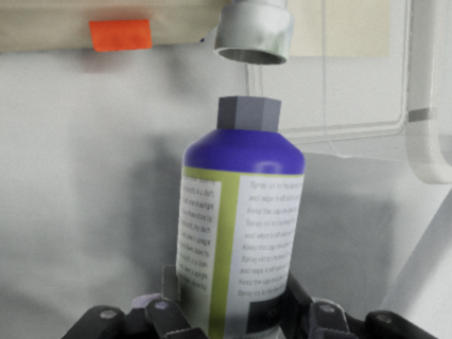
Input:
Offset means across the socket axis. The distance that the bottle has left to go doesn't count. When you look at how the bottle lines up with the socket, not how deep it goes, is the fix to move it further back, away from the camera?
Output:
Yes
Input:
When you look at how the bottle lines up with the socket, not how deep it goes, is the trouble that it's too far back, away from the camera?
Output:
No
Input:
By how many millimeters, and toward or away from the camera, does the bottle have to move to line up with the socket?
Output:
14.1 mm away from the camera.
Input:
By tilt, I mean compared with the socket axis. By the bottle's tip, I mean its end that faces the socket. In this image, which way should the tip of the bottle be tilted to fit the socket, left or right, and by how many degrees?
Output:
Right, 5 degrees
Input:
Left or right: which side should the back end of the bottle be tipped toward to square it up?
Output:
Left
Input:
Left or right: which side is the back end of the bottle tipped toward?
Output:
Right
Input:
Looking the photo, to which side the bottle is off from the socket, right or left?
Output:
Right
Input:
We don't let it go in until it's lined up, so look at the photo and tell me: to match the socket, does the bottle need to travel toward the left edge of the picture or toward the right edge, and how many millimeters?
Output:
Toward the left edge, 2.9 mm
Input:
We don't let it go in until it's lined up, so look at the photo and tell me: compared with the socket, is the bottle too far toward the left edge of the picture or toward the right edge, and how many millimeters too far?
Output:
Toward the right edge, 2.9 mm
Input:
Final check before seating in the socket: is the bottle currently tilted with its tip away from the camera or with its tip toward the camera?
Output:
It is tilted with its tip 2° away from the camera.
